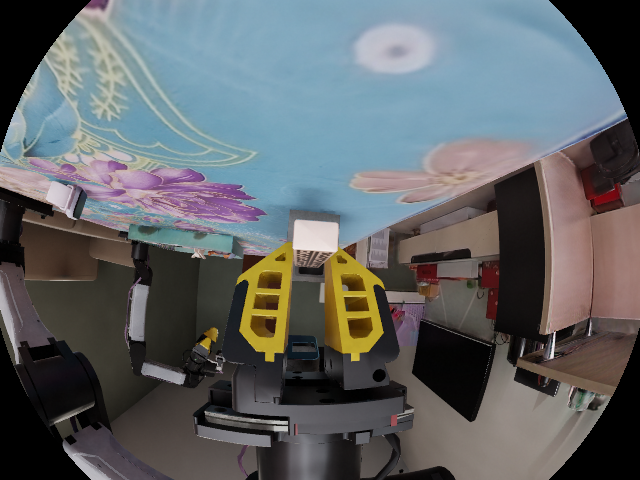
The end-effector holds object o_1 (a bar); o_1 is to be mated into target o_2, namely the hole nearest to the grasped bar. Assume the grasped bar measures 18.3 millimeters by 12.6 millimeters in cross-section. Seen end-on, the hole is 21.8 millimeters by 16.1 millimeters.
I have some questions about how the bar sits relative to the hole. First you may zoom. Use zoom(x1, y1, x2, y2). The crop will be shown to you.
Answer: zoom(270, 210, 370, 310)
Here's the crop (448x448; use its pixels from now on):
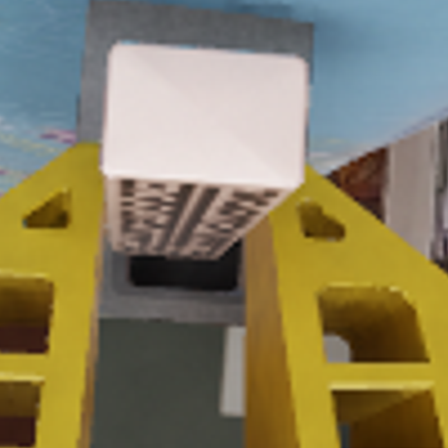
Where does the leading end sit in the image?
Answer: (166, 218)
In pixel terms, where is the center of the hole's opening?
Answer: (191, 244)
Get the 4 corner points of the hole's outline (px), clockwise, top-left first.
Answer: (131, 192), (258, 202), (251, 295), (124, 286)
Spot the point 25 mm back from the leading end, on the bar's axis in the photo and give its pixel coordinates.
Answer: (173, 198)
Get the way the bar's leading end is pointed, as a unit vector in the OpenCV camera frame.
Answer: [-0.10, 0.20, 0.98]
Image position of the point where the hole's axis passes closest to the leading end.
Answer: (192, 243)
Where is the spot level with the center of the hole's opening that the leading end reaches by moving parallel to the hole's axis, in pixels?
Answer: (166, 220)
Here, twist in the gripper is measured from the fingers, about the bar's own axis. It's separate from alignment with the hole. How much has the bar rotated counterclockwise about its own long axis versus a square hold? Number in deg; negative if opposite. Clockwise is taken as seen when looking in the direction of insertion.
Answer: -2
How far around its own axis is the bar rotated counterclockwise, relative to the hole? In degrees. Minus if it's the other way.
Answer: 1
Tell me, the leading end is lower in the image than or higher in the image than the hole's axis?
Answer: higher
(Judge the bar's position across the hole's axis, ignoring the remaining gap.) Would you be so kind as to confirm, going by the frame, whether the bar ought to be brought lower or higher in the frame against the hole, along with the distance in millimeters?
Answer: Lower, 4.0 mm
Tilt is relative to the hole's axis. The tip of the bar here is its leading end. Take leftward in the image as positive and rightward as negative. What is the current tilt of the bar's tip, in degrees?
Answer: 2°
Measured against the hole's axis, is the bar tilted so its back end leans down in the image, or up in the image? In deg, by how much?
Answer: 4° up
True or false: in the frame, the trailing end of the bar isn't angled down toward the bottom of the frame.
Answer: True
